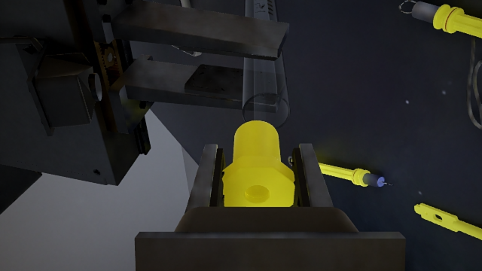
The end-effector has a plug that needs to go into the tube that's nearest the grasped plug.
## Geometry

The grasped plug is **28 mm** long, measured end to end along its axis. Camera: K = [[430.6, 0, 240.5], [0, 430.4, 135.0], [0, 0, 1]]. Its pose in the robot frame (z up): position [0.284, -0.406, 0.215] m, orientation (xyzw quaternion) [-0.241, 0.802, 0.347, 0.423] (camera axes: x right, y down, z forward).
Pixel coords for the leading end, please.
(256, 137)
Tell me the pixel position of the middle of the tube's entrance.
(266, 113)
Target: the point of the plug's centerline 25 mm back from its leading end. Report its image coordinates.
(257, 186)
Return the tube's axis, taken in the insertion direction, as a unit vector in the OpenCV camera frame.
[0.01, -0.63, 0.78]
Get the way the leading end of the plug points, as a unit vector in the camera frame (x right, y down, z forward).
[0.02, -0.62, 0.78]
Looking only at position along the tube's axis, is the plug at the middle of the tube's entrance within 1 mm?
no
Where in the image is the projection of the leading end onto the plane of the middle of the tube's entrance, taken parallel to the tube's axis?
(255, 113)
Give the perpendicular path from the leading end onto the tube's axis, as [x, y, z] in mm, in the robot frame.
[-2.2, -0.6, -3.4]
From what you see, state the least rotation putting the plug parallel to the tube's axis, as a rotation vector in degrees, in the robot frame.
[0, 0, -1]
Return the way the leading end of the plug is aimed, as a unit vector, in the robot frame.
[0.81, 0.20, -0.55]
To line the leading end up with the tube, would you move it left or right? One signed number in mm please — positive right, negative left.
4.1
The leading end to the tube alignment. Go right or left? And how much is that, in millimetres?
right, 4.1 mm
